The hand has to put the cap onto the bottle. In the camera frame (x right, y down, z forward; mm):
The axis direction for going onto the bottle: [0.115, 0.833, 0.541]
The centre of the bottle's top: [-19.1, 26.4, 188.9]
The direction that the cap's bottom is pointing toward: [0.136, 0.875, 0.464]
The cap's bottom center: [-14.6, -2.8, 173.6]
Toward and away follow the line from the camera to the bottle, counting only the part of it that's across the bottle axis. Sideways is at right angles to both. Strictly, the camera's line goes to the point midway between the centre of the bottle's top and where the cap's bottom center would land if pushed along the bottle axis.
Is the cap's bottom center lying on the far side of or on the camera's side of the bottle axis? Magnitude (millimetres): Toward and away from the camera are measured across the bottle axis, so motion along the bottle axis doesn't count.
Far side, 1.4 mm
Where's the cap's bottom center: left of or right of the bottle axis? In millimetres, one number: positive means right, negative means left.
+8.7
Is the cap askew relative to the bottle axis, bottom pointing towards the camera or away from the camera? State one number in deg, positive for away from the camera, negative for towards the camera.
-5.1
